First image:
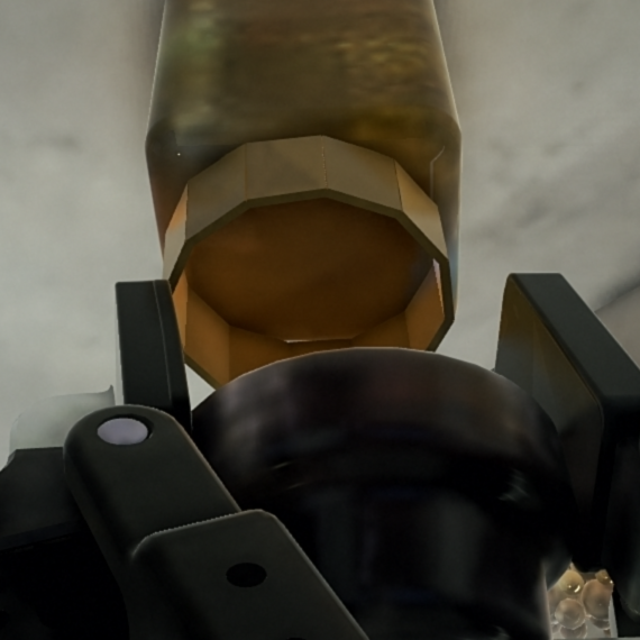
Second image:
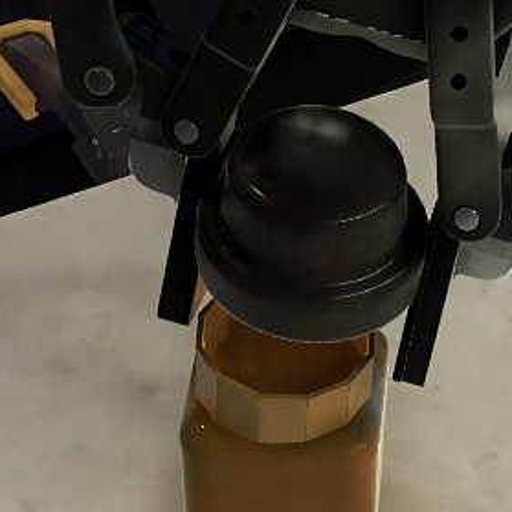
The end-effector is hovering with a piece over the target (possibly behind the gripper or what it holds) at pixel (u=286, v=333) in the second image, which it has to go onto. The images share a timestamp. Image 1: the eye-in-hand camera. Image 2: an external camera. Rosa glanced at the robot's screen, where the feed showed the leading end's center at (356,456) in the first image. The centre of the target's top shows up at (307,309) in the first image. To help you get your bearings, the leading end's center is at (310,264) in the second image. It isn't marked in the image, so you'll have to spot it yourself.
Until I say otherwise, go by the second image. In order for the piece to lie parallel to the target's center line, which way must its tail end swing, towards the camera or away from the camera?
Away

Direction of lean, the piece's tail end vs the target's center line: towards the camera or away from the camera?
Towards

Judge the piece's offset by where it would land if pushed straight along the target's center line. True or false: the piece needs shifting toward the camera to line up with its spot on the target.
False

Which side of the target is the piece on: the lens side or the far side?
the lens side

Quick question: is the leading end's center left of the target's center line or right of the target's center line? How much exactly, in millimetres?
Right, 4.4 mm

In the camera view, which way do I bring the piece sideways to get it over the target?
To the left
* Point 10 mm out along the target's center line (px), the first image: (310,359)
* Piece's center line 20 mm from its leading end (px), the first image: (373,604)
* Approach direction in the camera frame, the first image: [0.06, -0.62, 0.78]
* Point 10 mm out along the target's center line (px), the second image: (287,300)
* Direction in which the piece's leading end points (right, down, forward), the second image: [-0.09, 0.57, 0.82]
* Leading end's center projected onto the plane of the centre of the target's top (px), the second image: (306,347)
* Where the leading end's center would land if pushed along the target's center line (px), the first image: (344,326)

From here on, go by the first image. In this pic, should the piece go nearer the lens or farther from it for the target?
Nearer

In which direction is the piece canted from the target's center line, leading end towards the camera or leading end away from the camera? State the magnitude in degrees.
Towards, 7 degrees

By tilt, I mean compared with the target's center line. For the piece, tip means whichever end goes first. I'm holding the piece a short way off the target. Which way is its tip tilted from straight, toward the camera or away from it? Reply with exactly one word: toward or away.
toward
